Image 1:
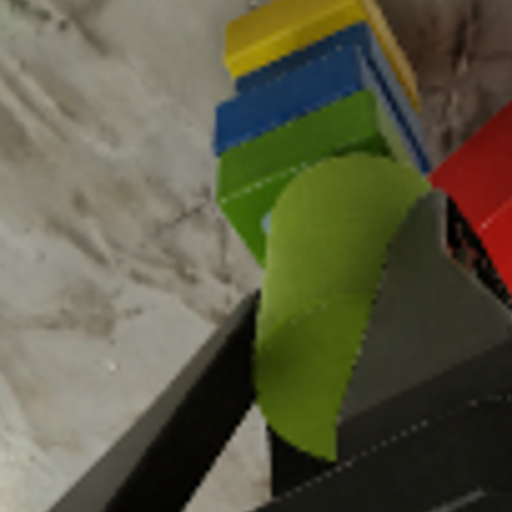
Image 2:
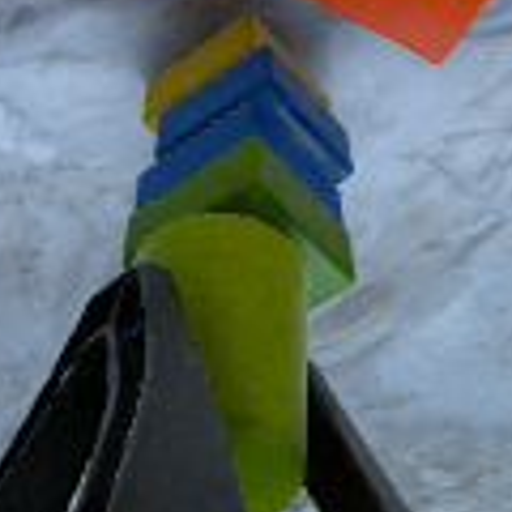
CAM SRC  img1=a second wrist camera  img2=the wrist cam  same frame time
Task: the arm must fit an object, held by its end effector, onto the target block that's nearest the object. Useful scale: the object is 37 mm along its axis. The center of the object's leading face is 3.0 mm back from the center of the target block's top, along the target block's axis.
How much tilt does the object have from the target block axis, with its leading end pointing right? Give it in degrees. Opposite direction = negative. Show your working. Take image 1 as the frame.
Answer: Leading end at [359, 230]
20 mm back along its center line: [359, 306]
If it were straight, that would be at [368, 316]
The difference has a component of 8.5 px left
At about 6.94 px/mm, that's 8.5 / 6.94 = 1.2 mm
Its back end leans asin(1.2 / 20) = 3° that way, so its leading end points right
So: 3

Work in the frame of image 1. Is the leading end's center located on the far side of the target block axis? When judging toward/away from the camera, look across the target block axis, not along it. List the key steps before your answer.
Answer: Image 1: leading end at [359, 230], target block at [334, 231]
Image 2: leading end at [221, 274], target block at [240, 277]
Let g be the gap along the axis, d the offset away from image 1's camera, and s the offset to the right in image 1
s ≈ 4.1 mm
In image 1 it looks 0.1 mm out along the axis: 0.62 g + 0.79 d - 0.01 s = 0.1
In image 2 it looks -0.6 mm out along the axis: 0.66 g - 0.21 d - 0.72 s = -0.6
Solving: g = 2.9 mm, d = -2.1 mm
So: no

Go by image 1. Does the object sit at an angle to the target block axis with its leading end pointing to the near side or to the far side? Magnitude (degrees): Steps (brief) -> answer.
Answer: If it were straight, the object would be seen about 38° from end-on
It's seen about 33° from end-on
Its back end leans 38 - 33 = 5° to the near side, so its leading end points to the far side
So: 5 deg to the far side

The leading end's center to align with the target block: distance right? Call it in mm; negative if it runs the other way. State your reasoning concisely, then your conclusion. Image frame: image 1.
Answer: Leading end at [359, 230], target block at [334, 231]
Gap along the axis ≈ 3.0 mm
Pushed straight on, it lands at [358, 219]
Its miss has a component of 25.7 px right
Scale that way ≈ 6.23 px/mm
Offset = 25.7 / 6.23 = 4.1 mm
So: -4.1
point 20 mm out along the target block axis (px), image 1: [340, 316]
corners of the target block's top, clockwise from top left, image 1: [211, 202], [374, 129], [450, 259], [297, 323]
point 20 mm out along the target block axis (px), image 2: [241, 366]
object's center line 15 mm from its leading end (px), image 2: [213, 347]
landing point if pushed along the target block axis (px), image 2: [221, 262]

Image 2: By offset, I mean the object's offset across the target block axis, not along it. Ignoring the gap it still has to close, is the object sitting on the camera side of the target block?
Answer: Yes

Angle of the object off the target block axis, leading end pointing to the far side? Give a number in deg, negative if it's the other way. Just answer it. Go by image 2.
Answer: -5

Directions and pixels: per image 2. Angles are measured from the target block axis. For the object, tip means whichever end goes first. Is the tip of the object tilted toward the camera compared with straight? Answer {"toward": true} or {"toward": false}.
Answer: {"toward": true}
